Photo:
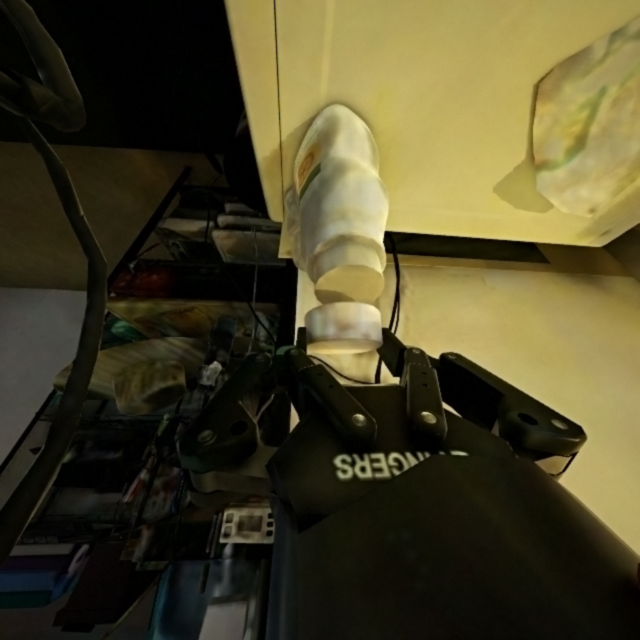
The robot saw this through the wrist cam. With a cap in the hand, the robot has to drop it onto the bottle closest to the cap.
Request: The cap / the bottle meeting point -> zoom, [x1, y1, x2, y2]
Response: [260, 230, 430, 400]
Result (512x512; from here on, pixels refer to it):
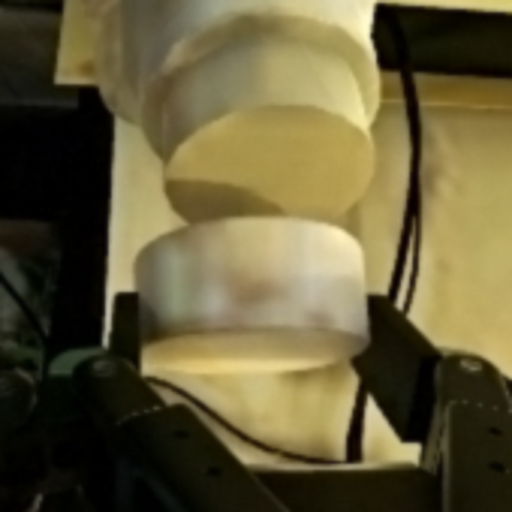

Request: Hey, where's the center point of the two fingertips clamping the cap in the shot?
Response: (245, 318)

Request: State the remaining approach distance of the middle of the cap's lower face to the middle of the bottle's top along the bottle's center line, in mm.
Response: 13.7 mm

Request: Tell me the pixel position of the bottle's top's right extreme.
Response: (376, 167)

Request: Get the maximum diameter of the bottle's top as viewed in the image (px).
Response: 212 px

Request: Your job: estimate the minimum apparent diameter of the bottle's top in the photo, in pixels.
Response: 132 px

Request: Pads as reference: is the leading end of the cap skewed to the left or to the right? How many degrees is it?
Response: 0°

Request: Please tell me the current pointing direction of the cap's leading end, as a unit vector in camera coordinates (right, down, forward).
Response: [-0.02, -0.94, 0.33]

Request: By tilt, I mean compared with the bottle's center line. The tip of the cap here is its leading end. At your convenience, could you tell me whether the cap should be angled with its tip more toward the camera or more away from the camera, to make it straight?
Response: Away

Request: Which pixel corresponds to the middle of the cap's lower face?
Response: (245, 260)

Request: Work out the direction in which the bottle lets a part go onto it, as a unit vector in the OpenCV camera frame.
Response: [-0.03, -0.85, 0.52]

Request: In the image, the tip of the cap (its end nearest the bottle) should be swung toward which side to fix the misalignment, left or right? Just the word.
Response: left

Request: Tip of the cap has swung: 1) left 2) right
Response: 2

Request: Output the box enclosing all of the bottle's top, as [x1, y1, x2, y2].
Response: [164, 105, 374, 240]

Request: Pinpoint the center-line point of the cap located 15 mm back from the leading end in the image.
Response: (248, 312)

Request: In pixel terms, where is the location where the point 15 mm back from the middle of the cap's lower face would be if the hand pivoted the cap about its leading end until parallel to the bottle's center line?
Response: (250, 308)

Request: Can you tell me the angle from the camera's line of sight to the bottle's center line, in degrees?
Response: 51°

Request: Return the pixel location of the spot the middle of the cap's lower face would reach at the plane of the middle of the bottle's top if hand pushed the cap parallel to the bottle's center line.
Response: (241, 219)

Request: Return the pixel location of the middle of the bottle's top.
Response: (268, 182)

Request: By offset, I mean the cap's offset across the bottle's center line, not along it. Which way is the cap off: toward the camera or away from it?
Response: Away from the camera, 15.3 mm.

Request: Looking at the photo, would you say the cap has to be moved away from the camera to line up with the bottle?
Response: No
